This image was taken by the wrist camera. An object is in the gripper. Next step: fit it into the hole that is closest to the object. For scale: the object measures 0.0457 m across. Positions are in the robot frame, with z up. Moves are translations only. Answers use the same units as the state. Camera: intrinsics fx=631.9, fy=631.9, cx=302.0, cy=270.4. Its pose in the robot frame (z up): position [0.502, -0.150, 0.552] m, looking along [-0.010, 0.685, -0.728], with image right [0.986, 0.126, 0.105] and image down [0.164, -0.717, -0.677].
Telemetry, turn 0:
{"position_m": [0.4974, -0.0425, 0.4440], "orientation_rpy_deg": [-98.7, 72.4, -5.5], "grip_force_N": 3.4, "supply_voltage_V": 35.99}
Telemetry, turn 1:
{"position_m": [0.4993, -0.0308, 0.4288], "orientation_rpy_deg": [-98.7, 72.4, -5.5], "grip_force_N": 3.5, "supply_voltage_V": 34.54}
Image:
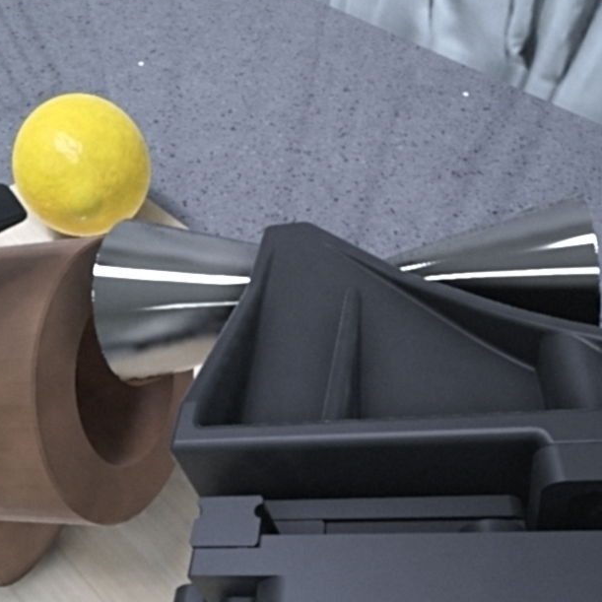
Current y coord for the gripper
-0.0308
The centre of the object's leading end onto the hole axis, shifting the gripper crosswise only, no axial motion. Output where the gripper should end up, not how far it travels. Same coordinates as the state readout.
[0.5059, -0.0415, 0.4108]
